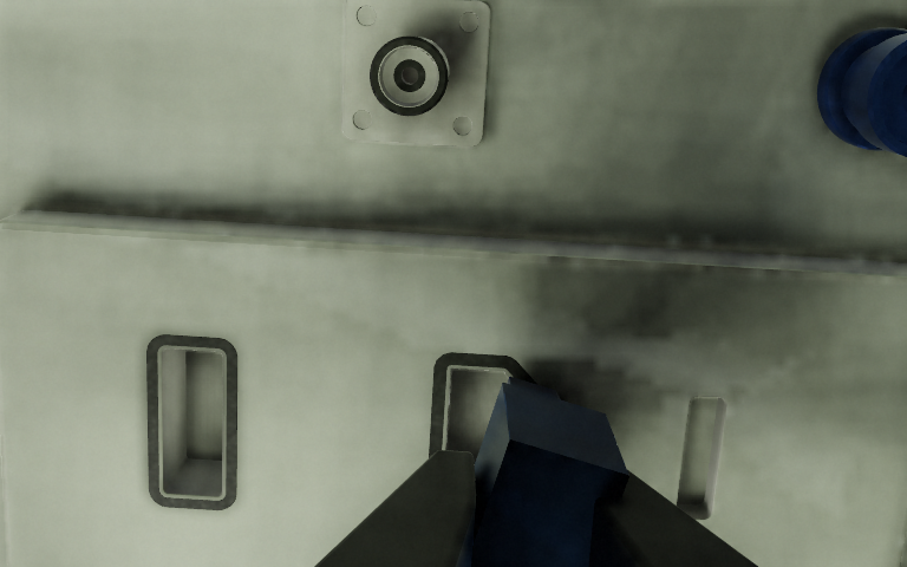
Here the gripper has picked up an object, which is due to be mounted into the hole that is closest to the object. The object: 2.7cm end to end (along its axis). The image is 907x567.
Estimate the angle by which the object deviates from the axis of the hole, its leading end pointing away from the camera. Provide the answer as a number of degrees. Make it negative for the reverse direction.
1
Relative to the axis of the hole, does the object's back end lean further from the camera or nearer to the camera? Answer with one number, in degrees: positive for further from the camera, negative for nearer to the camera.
-1
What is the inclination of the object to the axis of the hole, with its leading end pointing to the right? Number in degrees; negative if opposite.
0
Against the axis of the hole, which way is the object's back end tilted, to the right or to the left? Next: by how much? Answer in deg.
0°
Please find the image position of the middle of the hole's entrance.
[485, 441]
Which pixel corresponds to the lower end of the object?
[519, 447]
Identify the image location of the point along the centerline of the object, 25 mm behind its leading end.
[534, 544]
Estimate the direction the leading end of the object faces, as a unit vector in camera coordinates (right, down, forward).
[0.00, -0.23, 0.97]
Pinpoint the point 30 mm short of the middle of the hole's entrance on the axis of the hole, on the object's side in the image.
[493, 565]
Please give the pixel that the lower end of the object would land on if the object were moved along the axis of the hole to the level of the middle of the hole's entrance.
[517, 439]
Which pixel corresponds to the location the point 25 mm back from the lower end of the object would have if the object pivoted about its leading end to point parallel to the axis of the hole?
[533, 548]
